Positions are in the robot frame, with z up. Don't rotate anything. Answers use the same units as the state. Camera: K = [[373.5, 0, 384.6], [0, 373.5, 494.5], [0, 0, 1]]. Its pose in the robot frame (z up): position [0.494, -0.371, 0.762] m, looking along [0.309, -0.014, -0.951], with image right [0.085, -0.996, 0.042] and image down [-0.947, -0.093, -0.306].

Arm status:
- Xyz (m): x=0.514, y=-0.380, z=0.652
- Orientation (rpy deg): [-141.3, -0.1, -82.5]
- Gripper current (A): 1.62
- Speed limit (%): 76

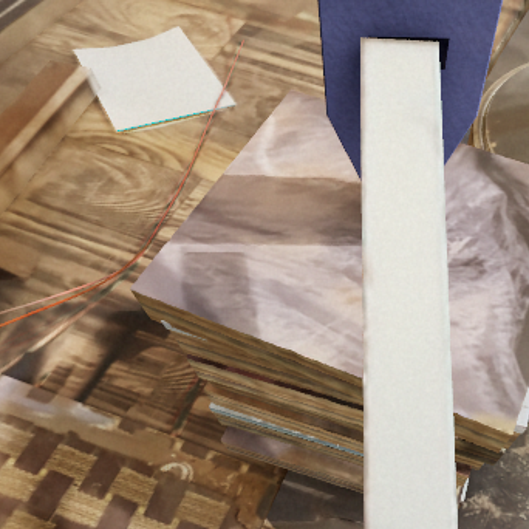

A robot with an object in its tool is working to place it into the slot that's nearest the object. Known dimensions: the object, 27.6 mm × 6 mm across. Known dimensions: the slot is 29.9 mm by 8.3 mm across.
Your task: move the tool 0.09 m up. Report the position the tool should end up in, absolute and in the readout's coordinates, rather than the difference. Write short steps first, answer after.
Now at x=0.514, y=-0.380, z=0.652
Move by x=0.000, y=0.000, z=0.090
x: 0.514 + 0.000 = 0.514
y: -0.380 + 0.000 = -0.380
z: 0.652 + 0.090 = 0.742
Final answer: x=0.514, y=-0.380, z=0.742
